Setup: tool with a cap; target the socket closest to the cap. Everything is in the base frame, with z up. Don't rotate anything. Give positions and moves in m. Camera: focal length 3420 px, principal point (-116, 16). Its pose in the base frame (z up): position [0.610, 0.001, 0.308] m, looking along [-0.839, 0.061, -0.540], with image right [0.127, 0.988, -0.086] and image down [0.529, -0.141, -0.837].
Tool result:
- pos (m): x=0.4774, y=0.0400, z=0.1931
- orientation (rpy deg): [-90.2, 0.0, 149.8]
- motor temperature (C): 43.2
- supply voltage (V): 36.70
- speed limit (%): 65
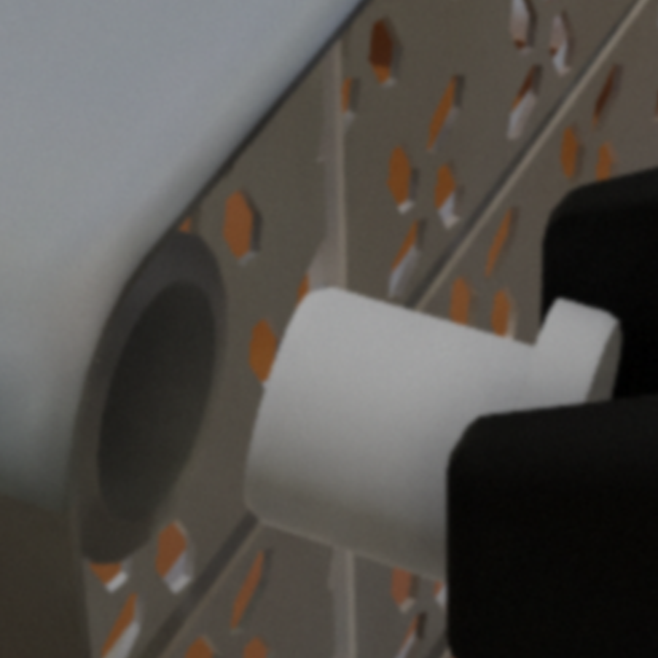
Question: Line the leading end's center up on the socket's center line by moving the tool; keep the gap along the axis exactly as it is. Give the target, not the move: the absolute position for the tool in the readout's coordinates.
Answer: x=0.4773, y=0.0401, z=0.1901

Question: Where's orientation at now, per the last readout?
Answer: [-90.2, 0.0, 149.8]
